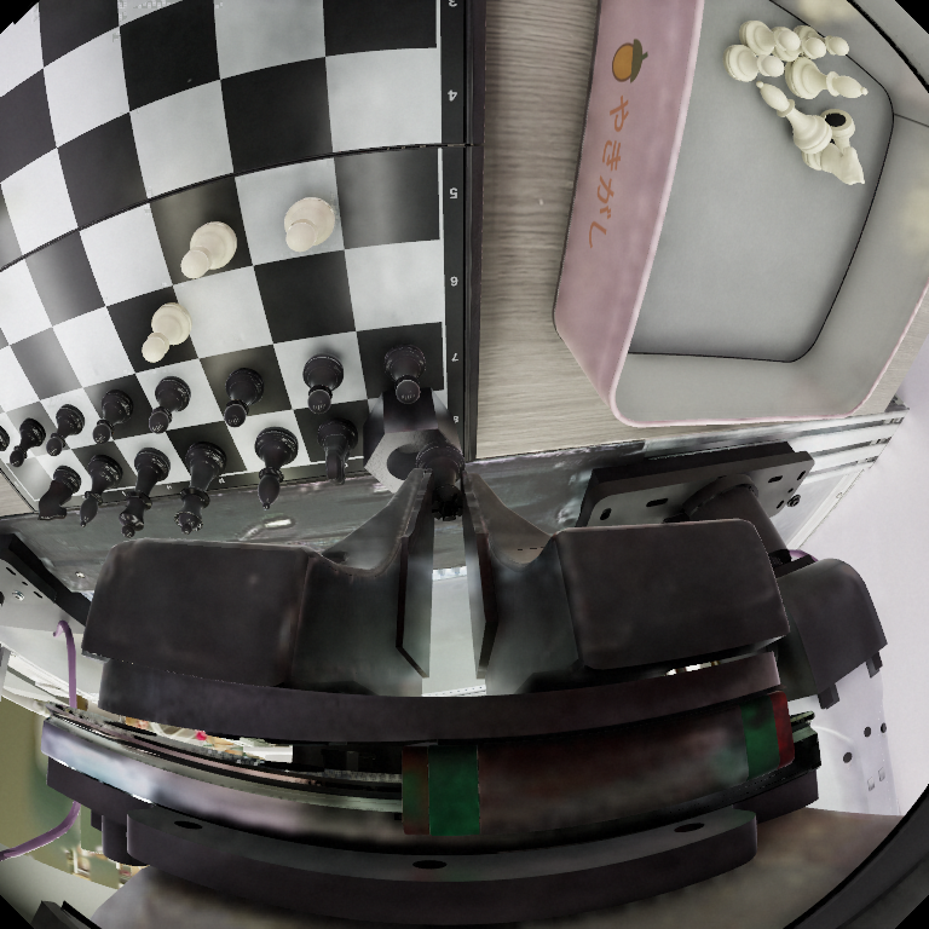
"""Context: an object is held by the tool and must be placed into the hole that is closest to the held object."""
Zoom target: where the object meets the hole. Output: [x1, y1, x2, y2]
[360, 370, 540, 550]
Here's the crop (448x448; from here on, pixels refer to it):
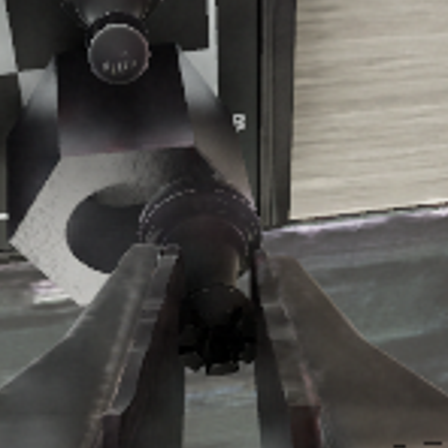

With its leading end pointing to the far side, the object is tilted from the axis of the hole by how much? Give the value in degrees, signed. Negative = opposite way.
+11

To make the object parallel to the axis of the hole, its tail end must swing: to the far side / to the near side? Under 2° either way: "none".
far side

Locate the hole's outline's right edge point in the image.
(199, 220)

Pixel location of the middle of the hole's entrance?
(132, 230)

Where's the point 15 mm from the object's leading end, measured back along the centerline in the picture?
(209, 286)

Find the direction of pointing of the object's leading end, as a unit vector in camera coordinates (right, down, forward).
[-0.15, -0.58, 0.80]

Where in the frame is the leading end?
(197, 223)

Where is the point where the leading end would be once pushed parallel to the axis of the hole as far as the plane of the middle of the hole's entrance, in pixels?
(191, 190)

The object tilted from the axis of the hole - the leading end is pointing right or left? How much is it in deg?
0°

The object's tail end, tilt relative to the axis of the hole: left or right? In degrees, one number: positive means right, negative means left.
0

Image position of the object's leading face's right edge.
(256, 214)

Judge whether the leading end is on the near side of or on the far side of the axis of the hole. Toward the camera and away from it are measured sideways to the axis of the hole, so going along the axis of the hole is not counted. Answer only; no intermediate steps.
near side

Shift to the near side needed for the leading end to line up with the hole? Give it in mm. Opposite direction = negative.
-6.7

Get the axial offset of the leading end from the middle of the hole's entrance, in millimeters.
6.9 mm
